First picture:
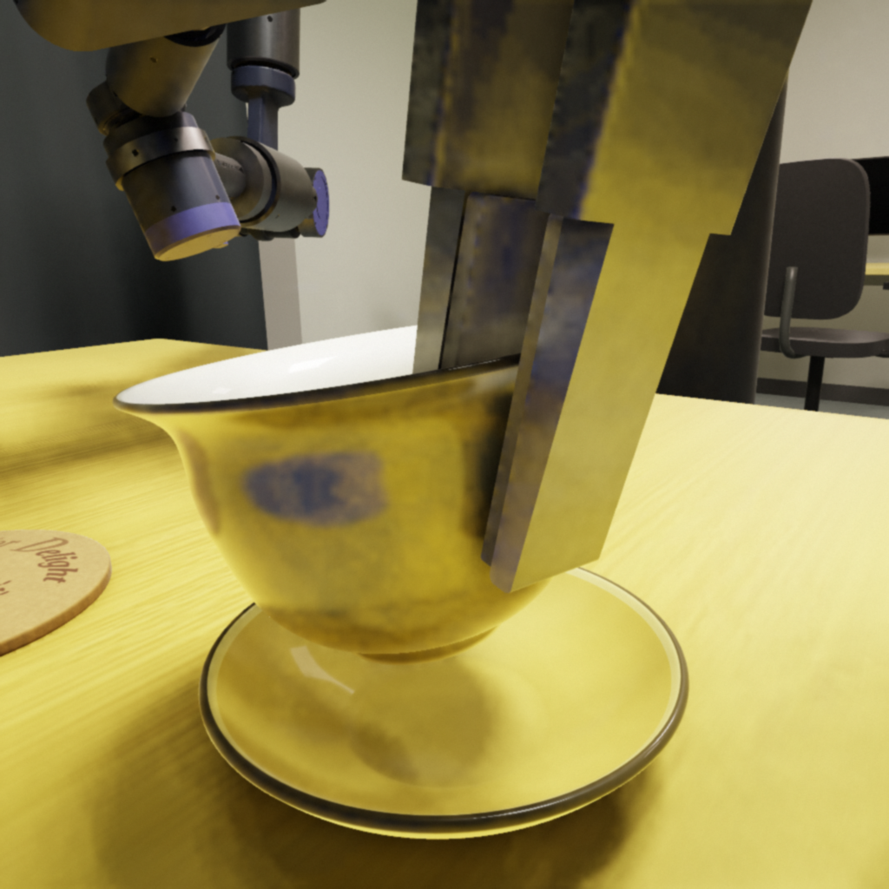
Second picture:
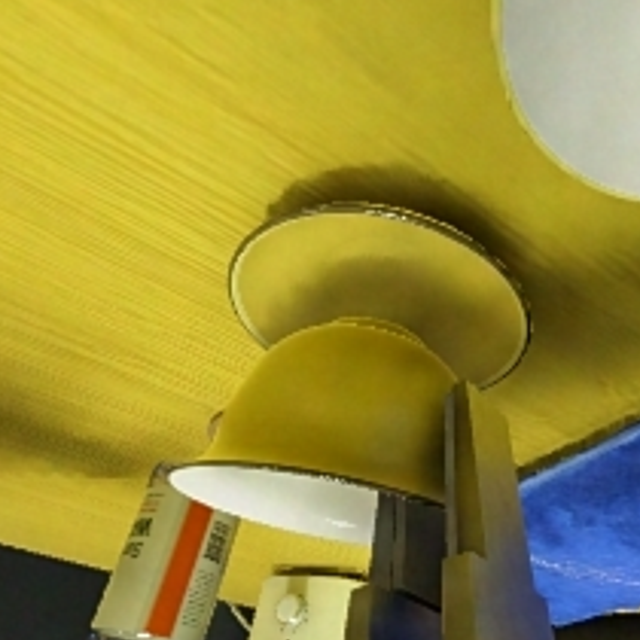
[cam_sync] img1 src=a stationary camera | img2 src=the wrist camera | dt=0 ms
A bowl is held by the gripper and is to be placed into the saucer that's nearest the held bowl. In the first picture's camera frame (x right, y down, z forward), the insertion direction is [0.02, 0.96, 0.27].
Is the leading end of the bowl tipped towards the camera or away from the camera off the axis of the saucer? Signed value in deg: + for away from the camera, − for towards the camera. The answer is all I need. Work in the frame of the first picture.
-2

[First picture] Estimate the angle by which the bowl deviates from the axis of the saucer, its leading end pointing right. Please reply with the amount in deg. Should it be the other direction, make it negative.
+7

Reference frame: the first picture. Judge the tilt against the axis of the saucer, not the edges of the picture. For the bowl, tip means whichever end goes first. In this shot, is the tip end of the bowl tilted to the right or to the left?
It's tilted to the right.
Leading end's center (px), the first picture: (423, 620)
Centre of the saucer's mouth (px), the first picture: (442, 640)
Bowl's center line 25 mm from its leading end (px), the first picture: (404, 504)
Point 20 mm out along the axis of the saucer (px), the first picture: (440, 549)
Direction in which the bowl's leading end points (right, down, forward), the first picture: [0.15, 0.96, 0.23]
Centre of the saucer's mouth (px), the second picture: (378, 327)
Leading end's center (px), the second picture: (375, 344)
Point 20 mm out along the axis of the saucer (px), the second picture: (367, 380)
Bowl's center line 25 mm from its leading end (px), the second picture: (358, 417)
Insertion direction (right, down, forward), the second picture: [0.14, -0.85, 0.50]
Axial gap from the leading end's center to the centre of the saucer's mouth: 4 mm
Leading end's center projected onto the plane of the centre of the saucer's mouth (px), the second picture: (377, 333)
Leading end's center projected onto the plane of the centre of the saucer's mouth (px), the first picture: (424, 639)

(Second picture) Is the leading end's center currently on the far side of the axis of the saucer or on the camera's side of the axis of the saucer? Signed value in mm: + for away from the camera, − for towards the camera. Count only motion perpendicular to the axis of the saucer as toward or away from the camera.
+4
